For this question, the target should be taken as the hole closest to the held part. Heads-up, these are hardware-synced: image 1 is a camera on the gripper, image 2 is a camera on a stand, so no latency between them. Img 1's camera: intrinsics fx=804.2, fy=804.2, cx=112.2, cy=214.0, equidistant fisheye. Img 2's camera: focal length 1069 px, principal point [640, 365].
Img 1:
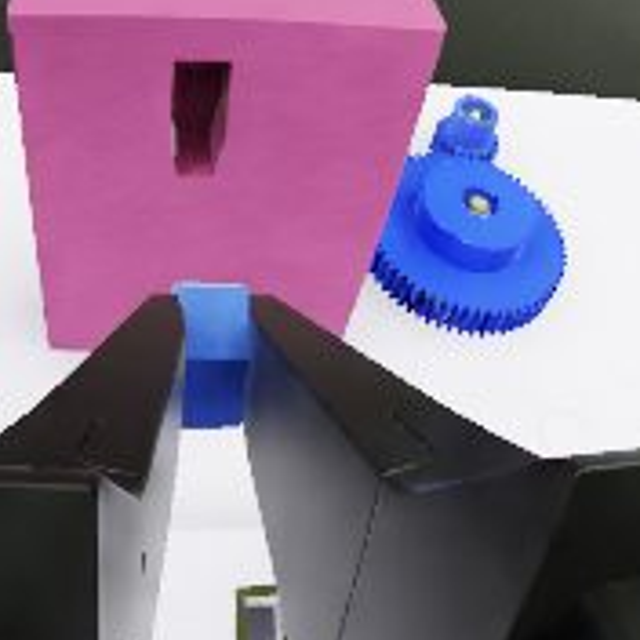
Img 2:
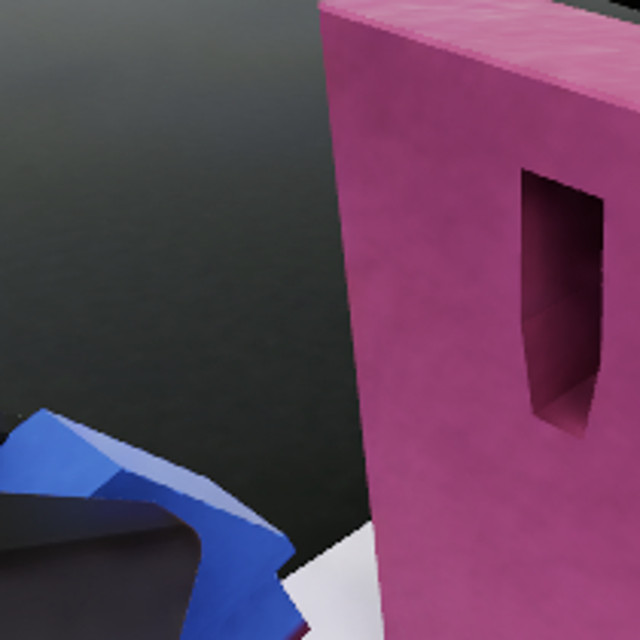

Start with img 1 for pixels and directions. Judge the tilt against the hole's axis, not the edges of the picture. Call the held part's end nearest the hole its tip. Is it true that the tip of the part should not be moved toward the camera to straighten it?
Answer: Yes
